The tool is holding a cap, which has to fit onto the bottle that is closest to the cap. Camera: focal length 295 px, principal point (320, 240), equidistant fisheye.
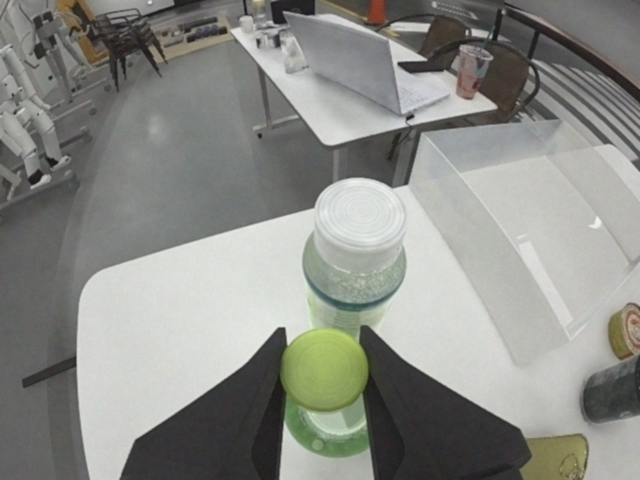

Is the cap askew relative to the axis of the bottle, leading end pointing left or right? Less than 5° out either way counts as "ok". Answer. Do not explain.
ok
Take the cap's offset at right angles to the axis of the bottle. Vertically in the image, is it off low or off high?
High
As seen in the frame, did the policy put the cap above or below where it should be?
Above
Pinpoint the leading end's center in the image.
(324, 374)
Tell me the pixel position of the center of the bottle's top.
(340, 400)
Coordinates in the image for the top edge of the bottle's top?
(340, 370)
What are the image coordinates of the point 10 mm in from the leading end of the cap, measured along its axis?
(324, 368)
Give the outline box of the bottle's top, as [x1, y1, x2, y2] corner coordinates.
[308, 370, 372, 430]
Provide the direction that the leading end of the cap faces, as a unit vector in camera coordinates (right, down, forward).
[0.02, 0.60, 0.80]
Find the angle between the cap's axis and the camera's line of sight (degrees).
11°
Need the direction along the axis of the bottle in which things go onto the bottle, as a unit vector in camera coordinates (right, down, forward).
[0.02, 0.57, 0.82]
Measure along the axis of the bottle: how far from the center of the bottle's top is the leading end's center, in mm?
Unclear from nearly end-on: about 6 to 19 mm. A look from the side would settle it.
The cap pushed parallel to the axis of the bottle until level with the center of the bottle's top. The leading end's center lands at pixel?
(324, 379)
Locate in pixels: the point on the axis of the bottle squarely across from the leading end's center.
(342, 398)
